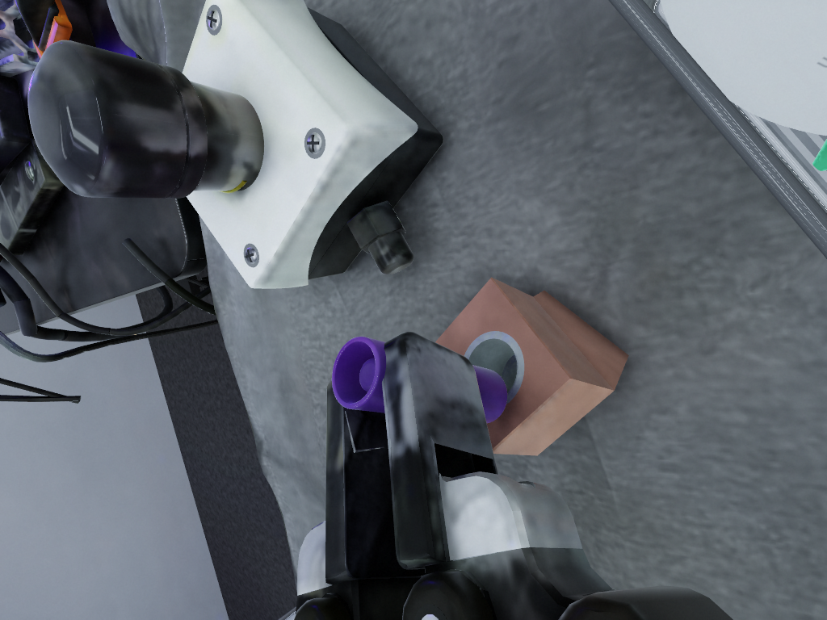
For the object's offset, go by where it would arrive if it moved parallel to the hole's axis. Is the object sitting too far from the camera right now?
No

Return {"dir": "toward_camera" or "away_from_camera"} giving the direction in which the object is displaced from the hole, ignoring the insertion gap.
{"dir": "toward_camera"}

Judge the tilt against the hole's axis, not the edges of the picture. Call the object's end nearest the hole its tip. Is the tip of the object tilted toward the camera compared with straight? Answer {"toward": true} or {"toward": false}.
{"toward": false}

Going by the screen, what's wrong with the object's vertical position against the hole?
It's low

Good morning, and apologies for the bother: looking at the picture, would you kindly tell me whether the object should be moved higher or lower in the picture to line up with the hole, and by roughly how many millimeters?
Higher, by 7.3 mm

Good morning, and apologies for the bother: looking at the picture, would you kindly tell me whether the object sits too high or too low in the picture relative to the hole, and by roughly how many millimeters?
Too low, by 7.3 mm
